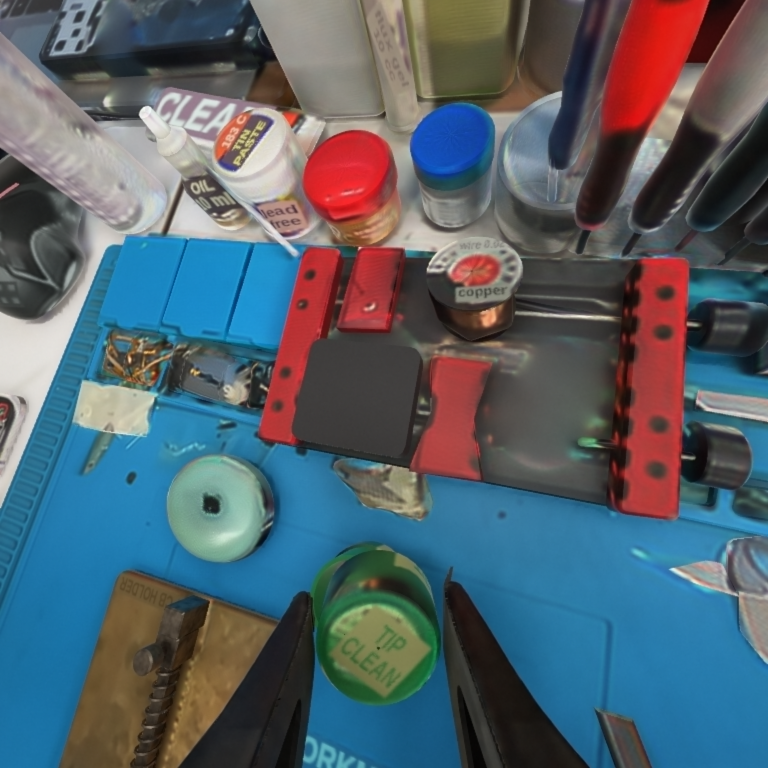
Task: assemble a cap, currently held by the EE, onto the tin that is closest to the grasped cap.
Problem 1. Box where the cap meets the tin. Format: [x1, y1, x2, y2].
[290, 420, 600, 730]
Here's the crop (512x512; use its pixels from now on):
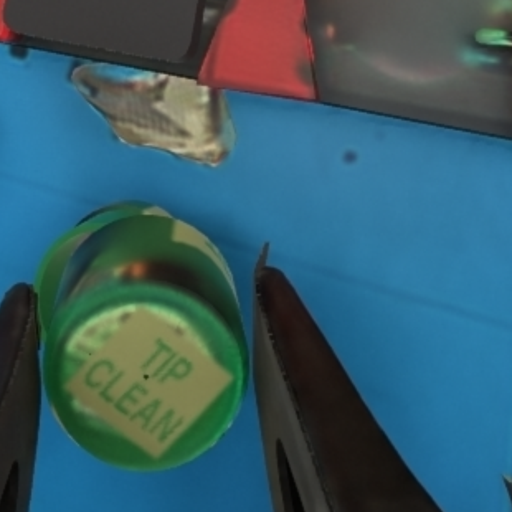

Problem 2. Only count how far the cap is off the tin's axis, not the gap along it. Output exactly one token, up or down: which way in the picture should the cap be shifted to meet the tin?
down

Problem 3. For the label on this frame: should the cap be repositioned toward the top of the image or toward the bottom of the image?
Bottom

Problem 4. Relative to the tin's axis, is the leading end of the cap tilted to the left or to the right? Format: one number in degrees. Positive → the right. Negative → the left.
-14.0

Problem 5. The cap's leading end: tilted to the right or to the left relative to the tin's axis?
left

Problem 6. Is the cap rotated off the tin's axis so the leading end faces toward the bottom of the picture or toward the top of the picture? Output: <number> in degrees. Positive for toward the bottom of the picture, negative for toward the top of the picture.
-15.1

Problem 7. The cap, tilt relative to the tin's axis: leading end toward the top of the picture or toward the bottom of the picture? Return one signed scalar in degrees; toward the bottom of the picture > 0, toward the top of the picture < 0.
-15.1
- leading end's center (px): (146,303)
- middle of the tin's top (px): (99,301)
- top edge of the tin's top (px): (100,221)
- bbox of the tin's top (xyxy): [32, 222, 169, 385]
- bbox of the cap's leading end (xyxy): [58, 215, 235, 391]
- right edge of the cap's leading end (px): (236,297)
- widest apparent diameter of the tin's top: 163 px
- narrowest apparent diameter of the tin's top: 137 px
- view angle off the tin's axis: 24.5°
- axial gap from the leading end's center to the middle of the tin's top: 7.2 mm
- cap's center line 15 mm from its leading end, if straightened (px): (120,335)
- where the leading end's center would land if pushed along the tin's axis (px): (157,290)
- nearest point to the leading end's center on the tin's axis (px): (85,314)
